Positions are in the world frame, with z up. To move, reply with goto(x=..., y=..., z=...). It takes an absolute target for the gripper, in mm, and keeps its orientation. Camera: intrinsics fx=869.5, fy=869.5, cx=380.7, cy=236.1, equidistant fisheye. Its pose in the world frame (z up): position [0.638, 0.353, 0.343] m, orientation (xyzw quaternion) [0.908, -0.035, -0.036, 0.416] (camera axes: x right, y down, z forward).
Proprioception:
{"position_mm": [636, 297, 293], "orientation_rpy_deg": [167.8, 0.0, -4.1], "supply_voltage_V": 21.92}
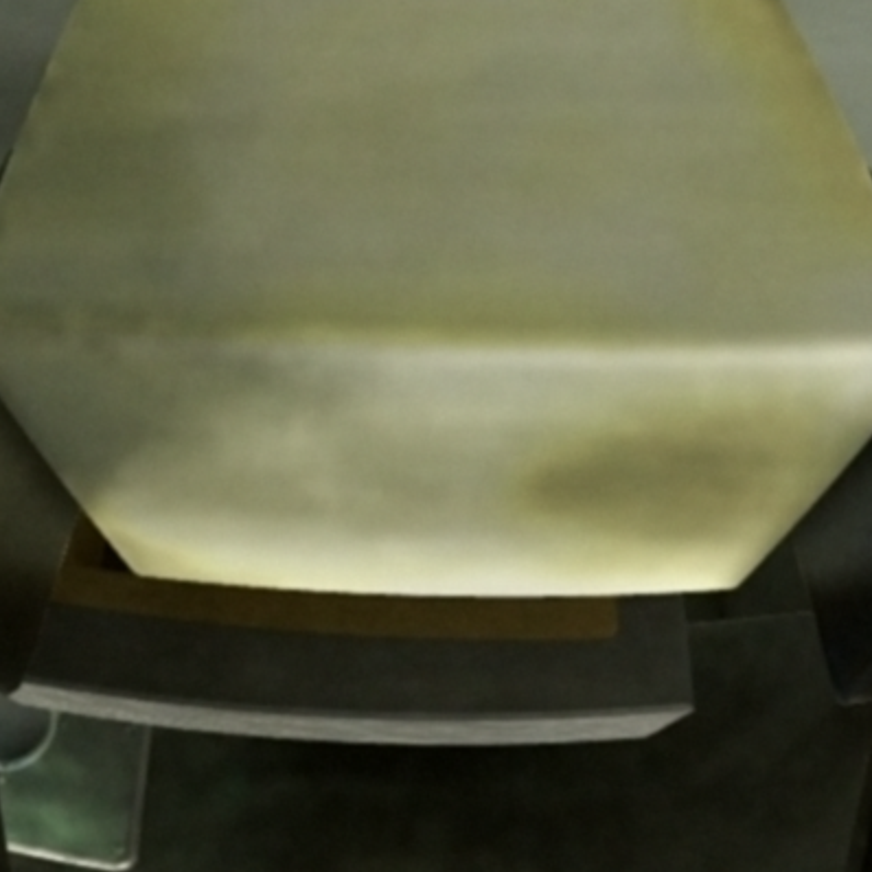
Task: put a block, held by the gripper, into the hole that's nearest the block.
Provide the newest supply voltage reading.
21.92 V

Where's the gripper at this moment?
[636, 297, 293]

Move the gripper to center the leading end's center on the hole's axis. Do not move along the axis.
goto(x=623, y=298, z=285)
